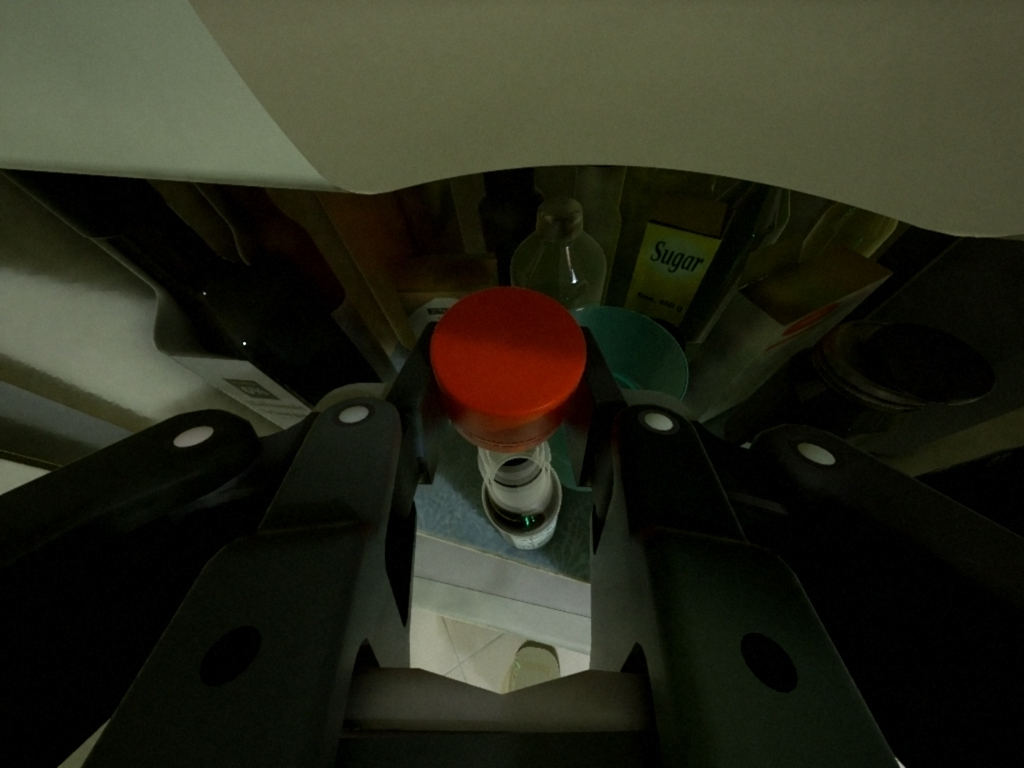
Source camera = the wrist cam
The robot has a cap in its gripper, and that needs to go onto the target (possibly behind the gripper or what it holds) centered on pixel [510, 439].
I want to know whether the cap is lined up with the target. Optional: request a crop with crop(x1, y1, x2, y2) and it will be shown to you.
crop(370, 300, 640, 570)
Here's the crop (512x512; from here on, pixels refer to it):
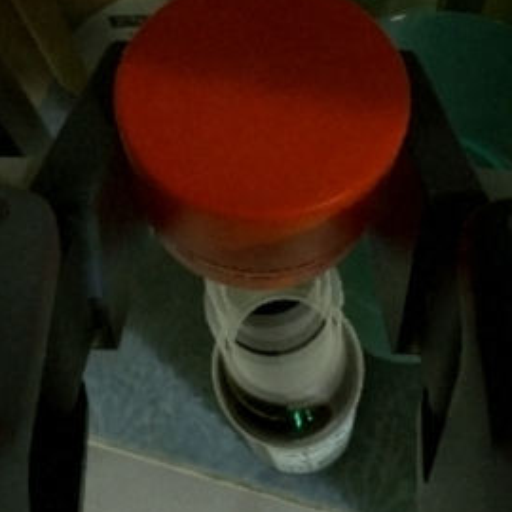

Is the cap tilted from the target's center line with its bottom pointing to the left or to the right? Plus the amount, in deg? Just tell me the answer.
5° left

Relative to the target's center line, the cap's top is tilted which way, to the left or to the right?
right

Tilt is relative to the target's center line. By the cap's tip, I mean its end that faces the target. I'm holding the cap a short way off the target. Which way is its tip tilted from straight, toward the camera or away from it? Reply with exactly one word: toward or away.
away

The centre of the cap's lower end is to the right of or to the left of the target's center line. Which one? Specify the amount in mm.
1.5 mm right

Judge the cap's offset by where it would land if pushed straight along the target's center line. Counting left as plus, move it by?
1.5 mm

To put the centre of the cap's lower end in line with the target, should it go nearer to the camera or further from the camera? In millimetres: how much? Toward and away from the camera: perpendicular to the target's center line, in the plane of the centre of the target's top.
7.2 mm further

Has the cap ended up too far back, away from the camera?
No

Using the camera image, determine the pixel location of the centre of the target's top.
x=266, y=265

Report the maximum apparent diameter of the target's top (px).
127

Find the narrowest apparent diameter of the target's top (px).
118

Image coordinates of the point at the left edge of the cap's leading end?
x=142, y=195

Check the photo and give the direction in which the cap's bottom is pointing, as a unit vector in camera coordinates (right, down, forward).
[-0.03, 0.47, 0.88]

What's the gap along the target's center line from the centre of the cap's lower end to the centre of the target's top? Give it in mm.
46.4 mm

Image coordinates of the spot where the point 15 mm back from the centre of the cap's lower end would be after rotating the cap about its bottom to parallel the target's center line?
x=247, y=111

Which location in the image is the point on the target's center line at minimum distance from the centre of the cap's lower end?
x=240, y=136

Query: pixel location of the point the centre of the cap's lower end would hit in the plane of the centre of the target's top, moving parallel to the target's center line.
x=280, y=297

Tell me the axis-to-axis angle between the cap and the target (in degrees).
8
